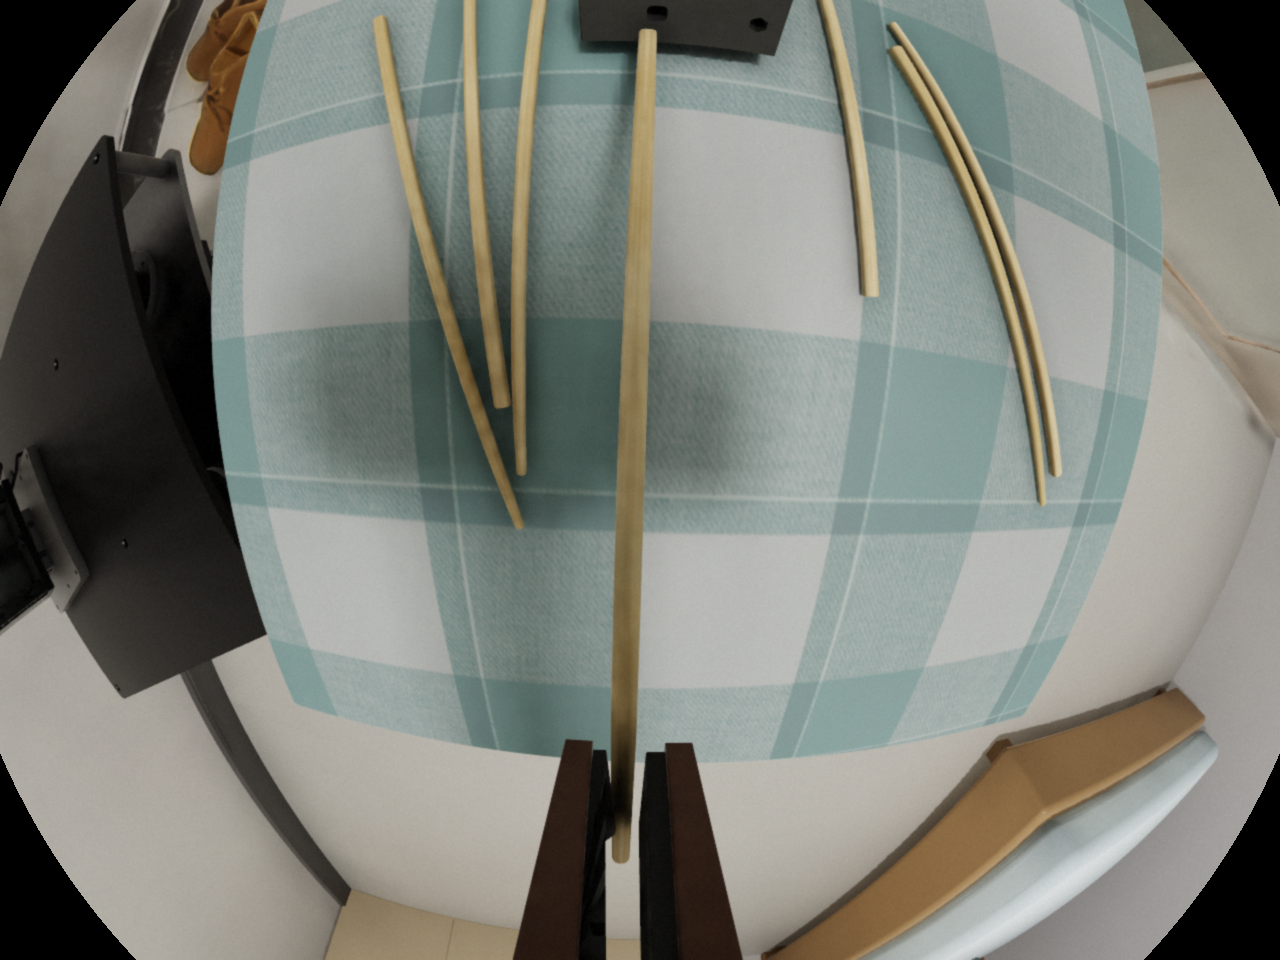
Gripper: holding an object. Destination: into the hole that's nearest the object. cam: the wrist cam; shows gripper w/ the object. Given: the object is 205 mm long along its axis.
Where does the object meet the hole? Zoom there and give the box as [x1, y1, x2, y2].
[620, 0, 720, 100]
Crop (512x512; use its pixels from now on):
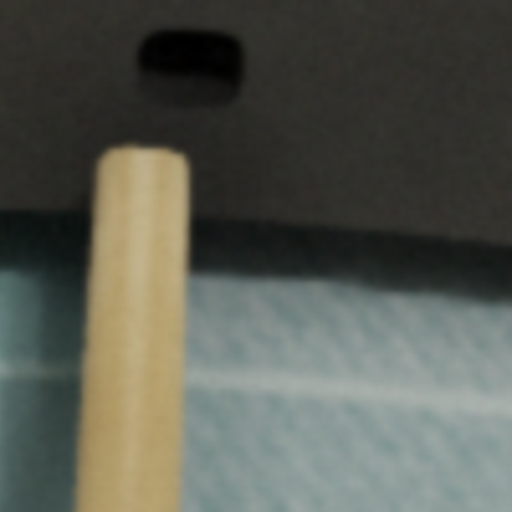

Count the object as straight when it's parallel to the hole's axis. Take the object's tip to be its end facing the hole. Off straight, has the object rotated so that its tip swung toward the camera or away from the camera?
Away from the camera

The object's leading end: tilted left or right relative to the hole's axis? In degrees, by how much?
0 degrees

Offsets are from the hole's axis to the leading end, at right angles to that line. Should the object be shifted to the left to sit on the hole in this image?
No

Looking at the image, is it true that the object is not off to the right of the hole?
Yes

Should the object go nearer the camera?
Yes
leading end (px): [142, 177]
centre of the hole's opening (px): [190, 69]
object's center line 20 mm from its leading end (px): [134, 350]
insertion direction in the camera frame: [0.03, -1.00, 0.07]
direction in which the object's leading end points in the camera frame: [0.03, -0.99, 0.11]
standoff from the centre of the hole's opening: 5.3 mm
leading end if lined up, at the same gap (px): [189, 111]
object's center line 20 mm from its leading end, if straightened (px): [134, 362]
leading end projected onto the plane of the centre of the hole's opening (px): [144, 134]
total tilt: 3 degrees
